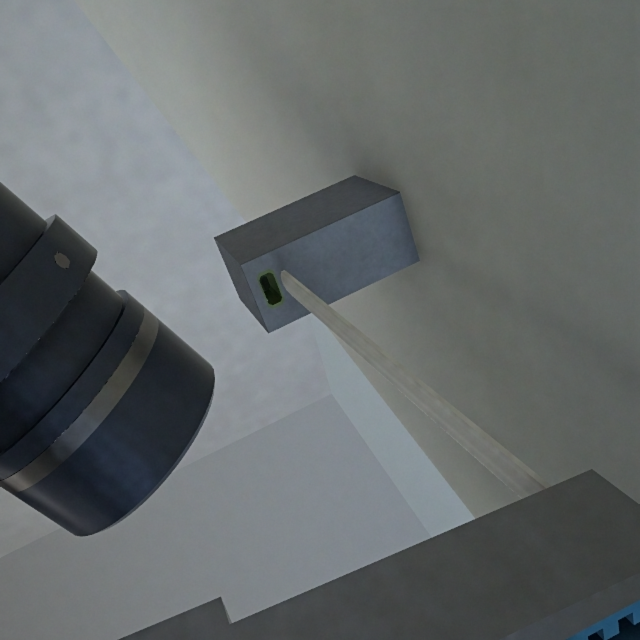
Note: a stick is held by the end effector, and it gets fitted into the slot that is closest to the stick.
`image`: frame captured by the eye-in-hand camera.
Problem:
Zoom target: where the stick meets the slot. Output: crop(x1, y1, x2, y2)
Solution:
crop(210, 230, 320, 340)
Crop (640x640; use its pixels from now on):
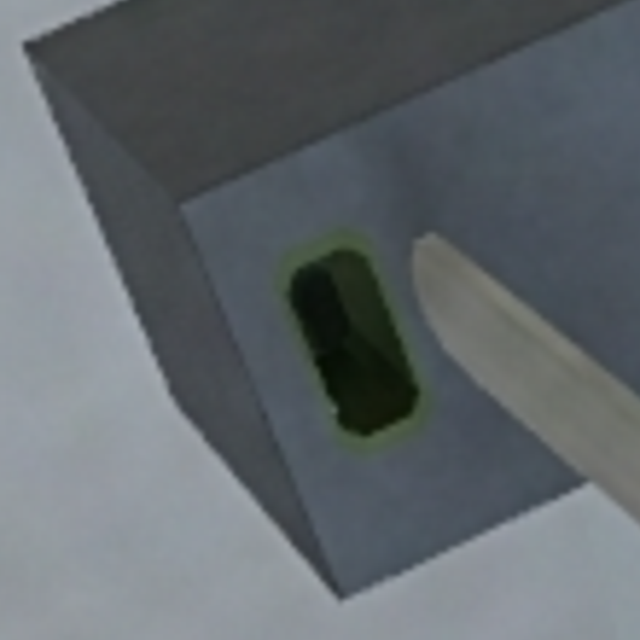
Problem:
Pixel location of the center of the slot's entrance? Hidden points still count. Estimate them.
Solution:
(354, 343)
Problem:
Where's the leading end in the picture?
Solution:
(429, 284)
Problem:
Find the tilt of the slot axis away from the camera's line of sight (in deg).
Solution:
24°
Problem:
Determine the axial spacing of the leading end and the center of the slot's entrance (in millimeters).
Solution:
4.6 mm
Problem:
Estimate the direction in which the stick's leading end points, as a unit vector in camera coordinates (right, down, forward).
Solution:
[-0.36, -0.32, 0.88]
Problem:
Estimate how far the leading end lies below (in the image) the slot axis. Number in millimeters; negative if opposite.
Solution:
-4.2
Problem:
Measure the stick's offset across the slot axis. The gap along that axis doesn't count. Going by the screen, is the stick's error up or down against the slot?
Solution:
The error is up on the screen.
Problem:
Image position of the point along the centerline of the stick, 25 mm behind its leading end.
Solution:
(604, 432)
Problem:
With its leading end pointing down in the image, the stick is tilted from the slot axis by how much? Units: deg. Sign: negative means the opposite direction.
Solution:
0
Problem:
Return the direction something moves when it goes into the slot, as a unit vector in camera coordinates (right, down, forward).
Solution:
[-0.35, -0.32, 0.88]
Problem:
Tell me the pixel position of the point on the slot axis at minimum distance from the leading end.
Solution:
(380, 369)
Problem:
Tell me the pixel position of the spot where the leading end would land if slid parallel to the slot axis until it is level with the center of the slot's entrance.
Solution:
(402, 260)
